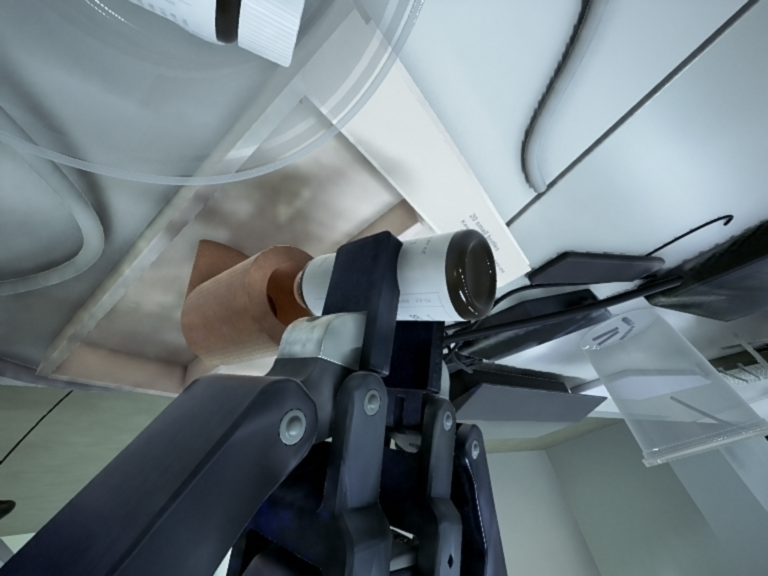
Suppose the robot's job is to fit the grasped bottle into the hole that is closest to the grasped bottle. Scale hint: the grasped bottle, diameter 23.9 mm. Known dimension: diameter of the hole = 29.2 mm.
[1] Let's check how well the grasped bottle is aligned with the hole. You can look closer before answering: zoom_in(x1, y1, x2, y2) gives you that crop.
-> zoom_in(180, 90, 510, 420)
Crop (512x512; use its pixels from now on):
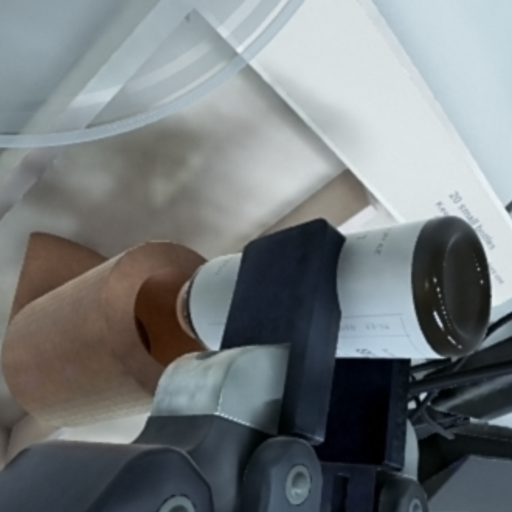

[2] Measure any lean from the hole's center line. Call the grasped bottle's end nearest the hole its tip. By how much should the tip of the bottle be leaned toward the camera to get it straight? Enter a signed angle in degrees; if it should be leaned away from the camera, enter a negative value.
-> 7°

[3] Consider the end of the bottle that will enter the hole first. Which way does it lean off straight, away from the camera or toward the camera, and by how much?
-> Away from the camera, 7°

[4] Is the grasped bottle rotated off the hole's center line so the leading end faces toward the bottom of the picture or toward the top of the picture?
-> Up

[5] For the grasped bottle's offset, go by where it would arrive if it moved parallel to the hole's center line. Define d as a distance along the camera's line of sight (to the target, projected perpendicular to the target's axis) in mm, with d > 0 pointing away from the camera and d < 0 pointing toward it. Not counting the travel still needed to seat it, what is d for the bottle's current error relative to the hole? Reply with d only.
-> -3.3

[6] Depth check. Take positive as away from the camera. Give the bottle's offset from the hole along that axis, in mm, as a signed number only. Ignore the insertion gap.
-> -3.3

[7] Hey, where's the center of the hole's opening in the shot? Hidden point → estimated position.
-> [181, 319]

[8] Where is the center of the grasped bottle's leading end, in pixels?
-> [203, 308]

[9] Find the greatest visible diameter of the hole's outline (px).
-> 107 px

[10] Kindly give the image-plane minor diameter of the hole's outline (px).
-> 84 px

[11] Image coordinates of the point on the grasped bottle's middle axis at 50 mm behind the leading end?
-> [367, 294]

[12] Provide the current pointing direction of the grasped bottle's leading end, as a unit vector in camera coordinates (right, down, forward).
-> [-0.77, 0.05, 0.64]

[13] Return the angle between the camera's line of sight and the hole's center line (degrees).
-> 41 deg

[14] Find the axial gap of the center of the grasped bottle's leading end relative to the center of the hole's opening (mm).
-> 13.1 mm

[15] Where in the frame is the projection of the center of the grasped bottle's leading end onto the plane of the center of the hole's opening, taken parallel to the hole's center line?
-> [171, 320]

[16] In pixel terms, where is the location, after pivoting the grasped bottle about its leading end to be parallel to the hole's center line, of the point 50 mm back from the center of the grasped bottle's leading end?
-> [370, 246]
